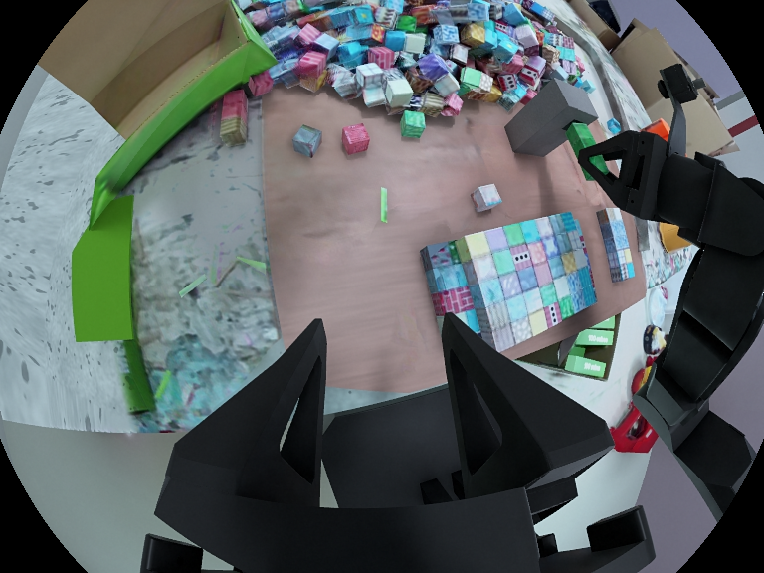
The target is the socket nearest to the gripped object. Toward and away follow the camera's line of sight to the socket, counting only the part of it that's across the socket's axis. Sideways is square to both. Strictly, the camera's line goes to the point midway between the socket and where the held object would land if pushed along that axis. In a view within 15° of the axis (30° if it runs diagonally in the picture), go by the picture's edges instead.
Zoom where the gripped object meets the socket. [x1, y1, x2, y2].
[540, 80, 640, 180]
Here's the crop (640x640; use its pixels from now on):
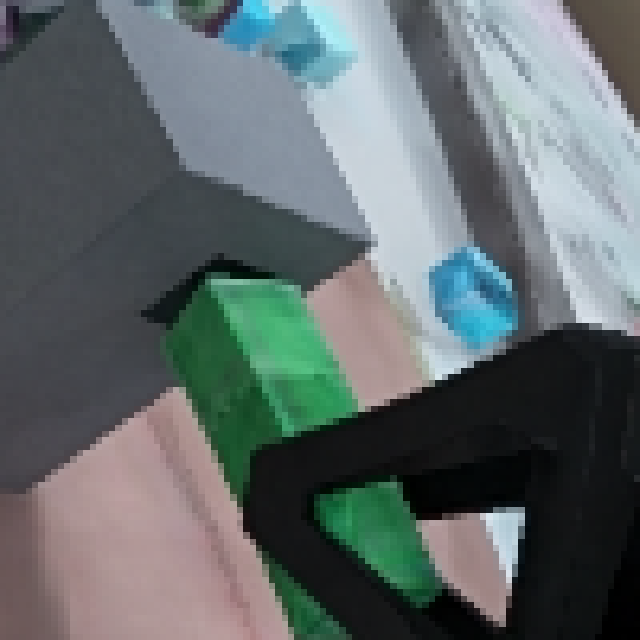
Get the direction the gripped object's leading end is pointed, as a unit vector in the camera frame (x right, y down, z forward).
[-0.14, -0.98, 0.16]
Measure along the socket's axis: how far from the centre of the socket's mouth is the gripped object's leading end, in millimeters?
2.8 mm
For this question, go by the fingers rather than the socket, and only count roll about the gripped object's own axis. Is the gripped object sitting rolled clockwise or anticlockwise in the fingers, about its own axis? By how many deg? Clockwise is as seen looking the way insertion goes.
Unclear from this view: probably between 4° anticlockwise and 32° anticlockwise. I'd look again from closer, or from another side.
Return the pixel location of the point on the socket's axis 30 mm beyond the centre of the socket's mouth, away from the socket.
[279, 451]
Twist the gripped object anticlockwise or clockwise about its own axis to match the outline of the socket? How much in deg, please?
Can't tell exactly from this view: probably between 26° clockwise and 2° anticlockwise. A closer look or another angle would help.
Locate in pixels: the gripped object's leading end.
[226, 312]
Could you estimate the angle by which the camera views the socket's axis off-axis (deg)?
63
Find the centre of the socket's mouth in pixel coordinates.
[216, 299]
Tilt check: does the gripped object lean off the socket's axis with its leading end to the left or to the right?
left
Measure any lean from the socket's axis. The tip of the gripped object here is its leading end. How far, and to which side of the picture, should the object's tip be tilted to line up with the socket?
4° to the right
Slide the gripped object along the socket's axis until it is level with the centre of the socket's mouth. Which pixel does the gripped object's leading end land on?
[220, 298]
